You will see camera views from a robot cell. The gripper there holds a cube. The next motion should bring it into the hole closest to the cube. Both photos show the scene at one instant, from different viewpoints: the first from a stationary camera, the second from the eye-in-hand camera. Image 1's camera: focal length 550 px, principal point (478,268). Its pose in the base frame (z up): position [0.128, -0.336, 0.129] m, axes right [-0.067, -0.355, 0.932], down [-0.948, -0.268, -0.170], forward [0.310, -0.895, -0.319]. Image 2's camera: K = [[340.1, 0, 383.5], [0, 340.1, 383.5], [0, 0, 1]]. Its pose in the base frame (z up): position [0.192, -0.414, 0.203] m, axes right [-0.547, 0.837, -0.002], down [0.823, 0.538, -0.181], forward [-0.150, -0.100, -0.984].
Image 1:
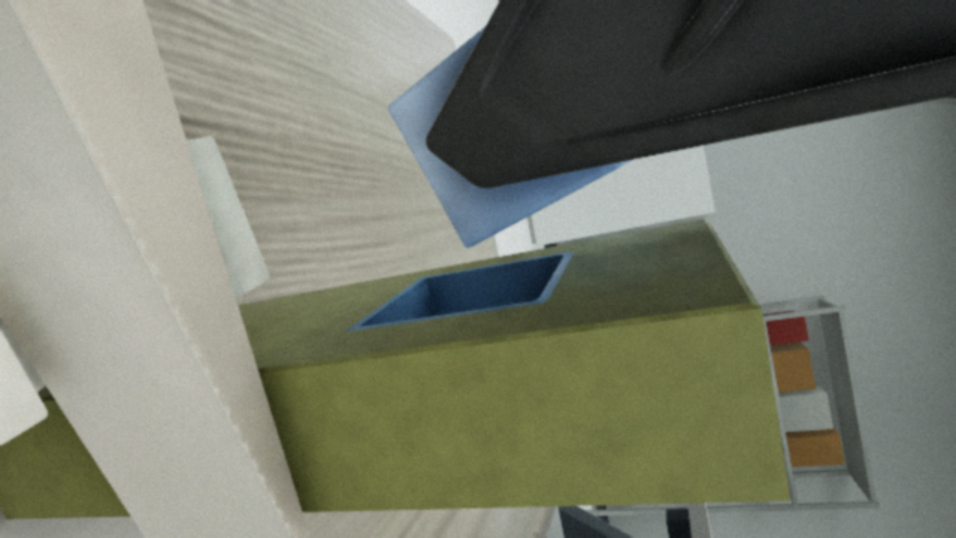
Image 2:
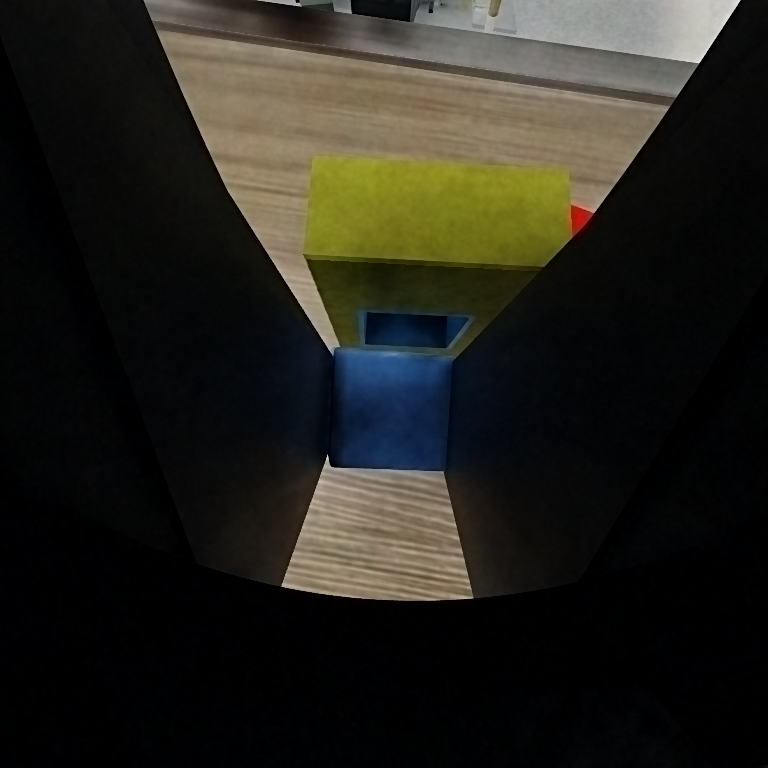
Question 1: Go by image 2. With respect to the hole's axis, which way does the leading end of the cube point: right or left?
right
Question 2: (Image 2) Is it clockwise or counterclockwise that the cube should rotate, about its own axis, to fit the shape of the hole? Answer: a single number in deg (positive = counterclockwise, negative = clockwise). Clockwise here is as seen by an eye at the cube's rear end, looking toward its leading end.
9
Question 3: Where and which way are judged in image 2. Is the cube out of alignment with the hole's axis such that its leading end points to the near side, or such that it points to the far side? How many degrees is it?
16° to the near side
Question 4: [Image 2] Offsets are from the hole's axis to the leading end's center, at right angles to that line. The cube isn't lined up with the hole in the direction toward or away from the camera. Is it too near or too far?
Too near
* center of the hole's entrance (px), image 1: (470,287)
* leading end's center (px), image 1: (563,196)
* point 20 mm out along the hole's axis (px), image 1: (443,180)
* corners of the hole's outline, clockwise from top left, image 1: (354,328), (425,278), (566,253), (537,300)
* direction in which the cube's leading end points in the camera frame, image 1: [0.48, 0.88, 0.06]
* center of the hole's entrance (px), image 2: (410,332)
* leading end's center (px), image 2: (386,350)
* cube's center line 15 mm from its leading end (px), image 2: (382,405)
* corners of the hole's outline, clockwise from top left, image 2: (360,311), (469,317), (447,348), (365,344)
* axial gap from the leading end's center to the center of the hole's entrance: 12.0 mm
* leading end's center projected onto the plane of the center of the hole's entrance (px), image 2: (388,308)
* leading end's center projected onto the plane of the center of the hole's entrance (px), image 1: (577,259)
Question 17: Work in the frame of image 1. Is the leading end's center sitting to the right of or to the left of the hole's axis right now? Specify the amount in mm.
20.3 mm right
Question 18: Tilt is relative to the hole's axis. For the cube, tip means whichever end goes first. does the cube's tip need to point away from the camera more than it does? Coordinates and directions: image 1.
yes
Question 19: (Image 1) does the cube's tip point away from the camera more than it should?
no
